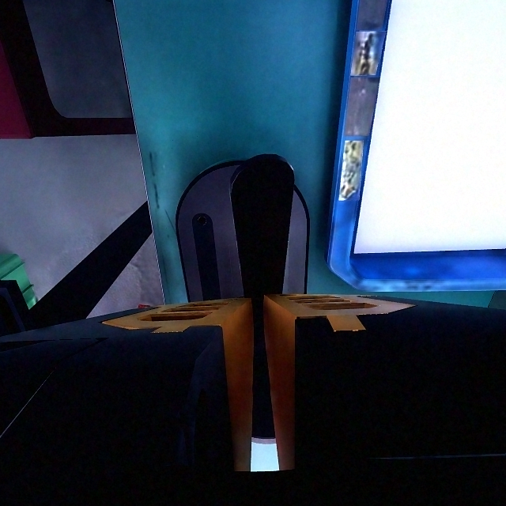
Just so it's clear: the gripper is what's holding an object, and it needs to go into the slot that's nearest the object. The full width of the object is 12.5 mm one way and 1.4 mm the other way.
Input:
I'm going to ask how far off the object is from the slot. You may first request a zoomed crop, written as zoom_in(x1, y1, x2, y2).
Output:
zoom_in(220, 300, 320, 400)
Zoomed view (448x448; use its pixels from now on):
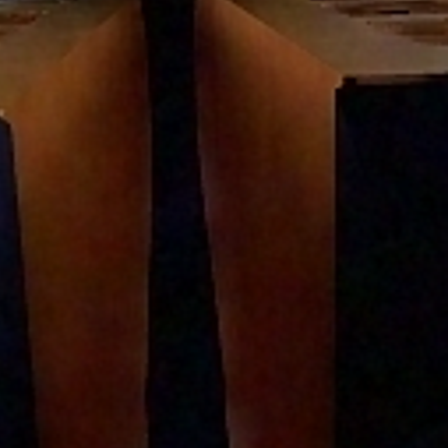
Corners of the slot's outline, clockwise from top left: (127, 275), (276, 270), (281, 326), (128, 332)
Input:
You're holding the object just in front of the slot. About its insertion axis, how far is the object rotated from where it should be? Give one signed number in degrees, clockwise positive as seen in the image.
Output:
-14°
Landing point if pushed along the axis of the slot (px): (198, 258)
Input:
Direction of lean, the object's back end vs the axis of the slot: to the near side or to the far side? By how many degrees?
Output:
5° to the near side
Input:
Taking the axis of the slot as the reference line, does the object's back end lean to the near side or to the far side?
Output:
Near side
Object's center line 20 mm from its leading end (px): (196, 167)
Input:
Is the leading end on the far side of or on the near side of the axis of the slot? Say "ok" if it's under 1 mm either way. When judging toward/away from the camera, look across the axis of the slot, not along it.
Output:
Far side
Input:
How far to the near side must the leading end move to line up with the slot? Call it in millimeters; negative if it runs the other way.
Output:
4.9
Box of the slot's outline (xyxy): [127, 270, 281, 332]
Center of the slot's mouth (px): (203, 301)
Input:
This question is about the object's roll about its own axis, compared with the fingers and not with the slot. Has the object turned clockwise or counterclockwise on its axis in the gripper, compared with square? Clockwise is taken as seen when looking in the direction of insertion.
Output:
Counterclockwise
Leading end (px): (197, 224)
